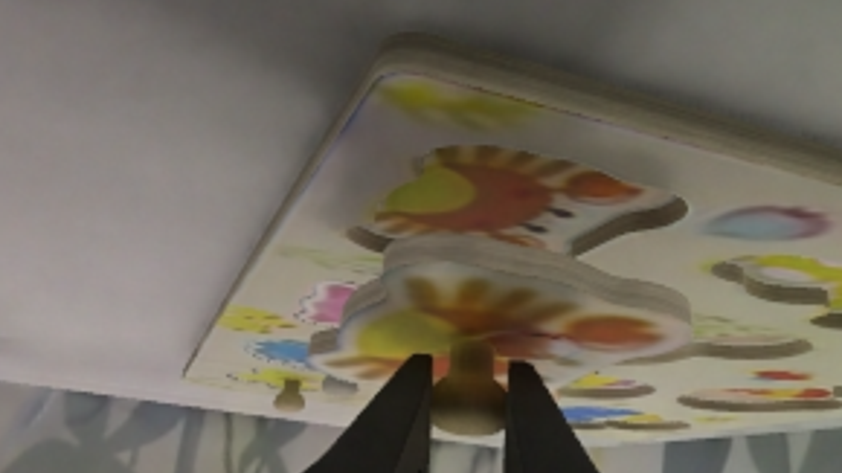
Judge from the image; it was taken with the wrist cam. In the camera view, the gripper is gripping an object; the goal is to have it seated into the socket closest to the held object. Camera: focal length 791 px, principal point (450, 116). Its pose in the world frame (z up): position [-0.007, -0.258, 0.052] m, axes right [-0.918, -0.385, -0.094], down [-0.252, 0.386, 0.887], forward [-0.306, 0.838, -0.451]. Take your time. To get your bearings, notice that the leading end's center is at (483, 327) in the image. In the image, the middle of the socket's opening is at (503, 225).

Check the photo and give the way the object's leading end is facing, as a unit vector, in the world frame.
[-0.04, 0.12, -0.99]

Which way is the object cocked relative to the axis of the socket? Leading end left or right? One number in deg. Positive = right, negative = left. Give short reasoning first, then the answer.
Leading end at (483, 327)
10 mm back along its center line: (478, 395)
If it were straight, that would be at (477, 397)
The difference has a component of 0.6 px right
At about 7.0 px/mm, that's 0.6 / 7.0 = 0.1 mm
Its tail end leans asin(0.1 / 10) = 1° that way, so its leading end points left
Final answer: -1

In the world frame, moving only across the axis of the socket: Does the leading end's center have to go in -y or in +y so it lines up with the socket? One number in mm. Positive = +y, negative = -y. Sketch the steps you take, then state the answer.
Move right ≈ 2.1 mm, along [-0.91, -0.41, 0.00]
Move away from the camera ≈ 9.9 mm, along [-0.41, 0.91, 0.00]
y: 2.1 × -0.41 + 9.9 × 0.91 = 8.1 mm
Final answer: 8.1

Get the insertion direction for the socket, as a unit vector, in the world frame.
[0.00, 0.00, -1.00]

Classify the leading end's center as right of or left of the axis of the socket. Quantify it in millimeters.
left, 2.1 mm

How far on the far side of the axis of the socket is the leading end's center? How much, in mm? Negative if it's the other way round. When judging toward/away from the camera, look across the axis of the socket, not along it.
-9.9

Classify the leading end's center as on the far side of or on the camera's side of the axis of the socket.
camera's side

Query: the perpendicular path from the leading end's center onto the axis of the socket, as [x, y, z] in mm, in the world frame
[-6.0, 8.1, 0.0]

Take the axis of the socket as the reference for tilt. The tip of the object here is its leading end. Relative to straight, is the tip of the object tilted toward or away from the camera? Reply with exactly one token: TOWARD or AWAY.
AWAY

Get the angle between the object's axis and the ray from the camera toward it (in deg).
71°

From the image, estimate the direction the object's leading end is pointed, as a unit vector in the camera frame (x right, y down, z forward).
[0.09, -0.82, 0.56]

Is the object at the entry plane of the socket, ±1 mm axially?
no

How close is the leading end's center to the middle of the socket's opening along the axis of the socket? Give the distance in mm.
19.7 mm

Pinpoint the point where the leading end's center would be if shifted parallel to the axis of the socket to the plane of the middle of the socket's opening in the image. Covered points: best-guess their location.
(492, 204)

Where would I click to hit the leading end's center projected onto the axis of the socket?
(495, 341)

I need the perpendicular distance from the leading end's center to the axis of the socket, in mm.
10.1 mm
